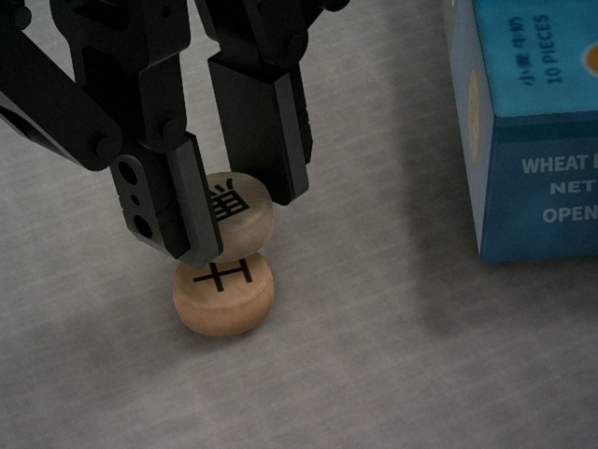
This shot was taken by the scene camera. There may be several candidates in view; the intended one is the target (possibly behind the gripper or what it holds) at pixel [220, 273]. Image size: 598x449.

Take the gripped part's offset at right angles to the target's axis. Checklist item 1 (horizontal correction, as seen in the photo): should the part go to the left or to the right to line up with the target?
Left
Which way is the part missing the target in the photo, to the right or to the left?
It's missing it to the right.
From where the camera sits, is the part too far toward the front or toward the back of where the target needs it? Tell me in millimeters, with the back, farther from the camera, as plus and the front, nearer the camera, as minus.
+11.8 mm
